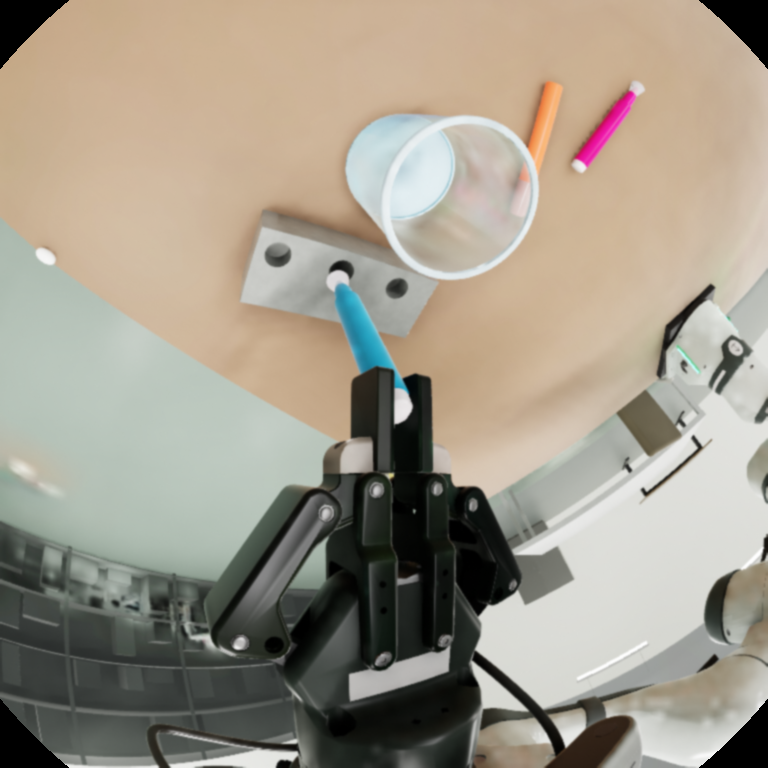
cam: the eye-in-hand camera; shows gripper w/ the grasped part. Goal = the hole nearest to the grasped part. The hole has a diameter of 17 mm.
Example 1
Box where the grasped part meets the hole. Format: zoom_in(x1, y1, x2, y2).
zoom_in(290, 230, 390, 330)
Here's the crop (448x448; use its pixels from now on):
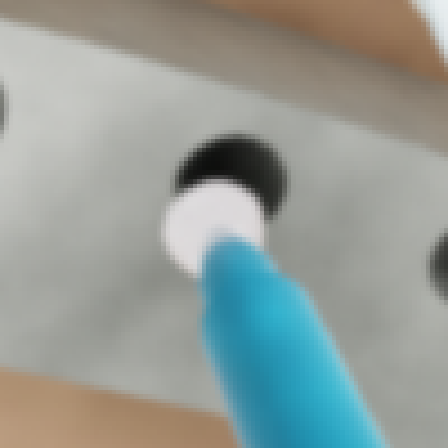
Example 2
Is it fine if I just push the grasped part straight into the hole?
No. Swing the grasped part's rear end 4.9° further from the camera, pivoting on its leading end. Shift the grasped part 4.6 mm to the right and 2.7 mm nearer to the camera. Then guide it straight in.
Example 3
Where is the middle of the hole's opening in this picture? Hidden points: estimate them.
[230, 187]
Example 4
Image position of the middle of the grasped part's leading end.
[211, 223]
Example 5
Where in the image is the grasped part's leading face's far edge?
[228, 261]
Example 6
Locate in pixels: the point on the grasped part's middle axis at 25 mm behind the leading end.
[243, 293]
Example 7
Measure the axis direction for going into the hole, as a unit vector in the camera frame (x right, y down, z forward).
[-0.29, -0.69, 0.66]
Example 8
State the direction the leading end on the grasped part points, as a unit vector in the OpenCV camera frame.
[-0.28, -0.63, 0.72]
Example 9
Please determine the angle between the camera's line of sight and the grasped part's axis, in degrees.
24.6°
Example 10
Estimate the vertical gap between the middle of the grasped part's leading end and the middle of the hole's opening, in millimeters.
2.9 mm
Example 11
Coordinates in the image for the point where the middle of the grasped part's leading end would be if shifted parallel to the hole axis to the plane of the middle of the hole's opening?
[208, 214]
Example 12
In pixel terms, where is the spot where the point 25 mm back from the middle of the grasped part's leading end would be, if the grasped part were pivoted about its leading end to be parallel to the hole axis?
[245, 306]
